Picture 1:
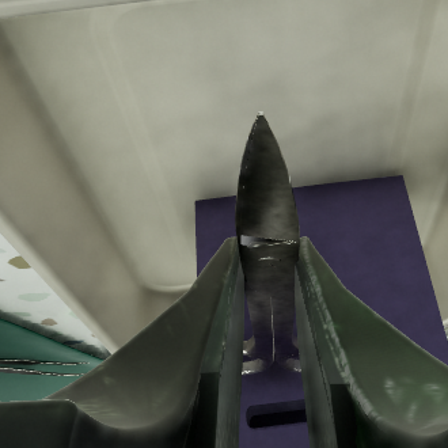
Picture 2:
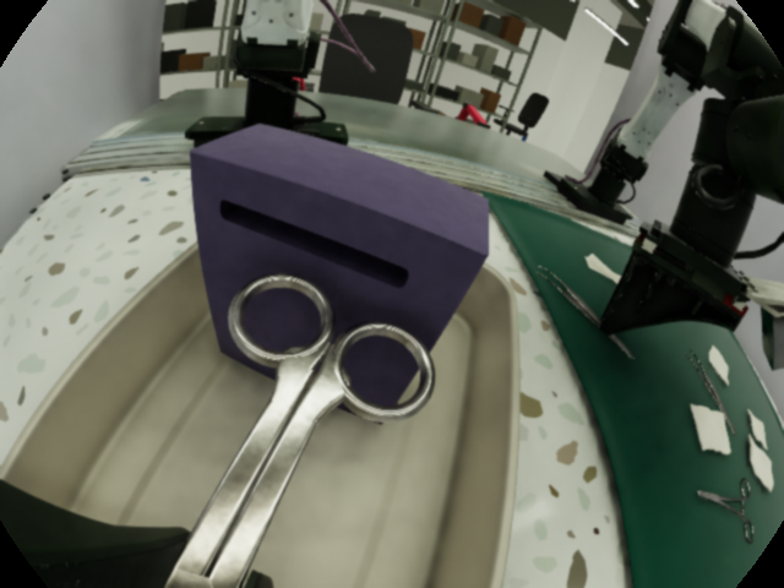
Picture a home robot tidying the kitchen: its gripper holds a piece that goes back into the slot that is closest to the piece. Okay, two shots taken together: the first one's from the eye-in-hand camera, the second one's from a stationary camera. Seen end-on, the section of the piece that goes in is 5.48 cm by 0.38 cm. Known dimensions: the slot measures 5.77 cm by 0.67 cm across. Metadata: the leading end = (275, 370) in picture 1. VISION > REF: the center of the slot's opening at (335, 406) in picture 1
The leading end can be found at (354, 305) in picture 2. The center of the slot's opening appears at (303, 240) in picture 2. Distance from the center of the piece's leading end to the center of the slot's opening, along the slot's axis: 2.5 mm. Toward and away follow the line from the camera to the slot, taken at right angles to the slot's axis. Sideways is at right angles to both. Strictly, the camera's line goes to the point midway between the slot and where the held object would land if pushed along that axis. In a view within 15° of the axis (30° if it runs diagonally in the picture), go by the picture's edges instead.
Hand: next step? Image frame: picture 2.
Turn the piece 5° anticlockwise, as seen from its tail end. Shift the piece 2.1 cm to the left and 0.6 cm nearer to the camera. Then slide it straight in.
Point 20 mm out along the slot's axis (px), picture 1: (338, 392)
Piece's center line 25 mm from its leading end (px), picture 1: (274, 347)
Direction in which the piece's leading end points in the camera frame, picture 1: [0.01, 0.60, 0.80]
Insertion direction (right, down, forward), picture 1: [0.04, 0.59, 0.80]
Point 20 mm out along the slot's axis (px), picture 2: (261, 285)
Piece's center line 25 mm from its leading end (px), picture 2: (313, 376)
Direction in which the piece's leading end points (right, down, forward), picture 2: [0.28, -0.61, 0.74]
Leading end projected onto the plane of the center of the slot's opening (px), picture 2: (357, 299)
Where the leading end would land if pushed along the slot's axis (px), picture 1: (275, 372)
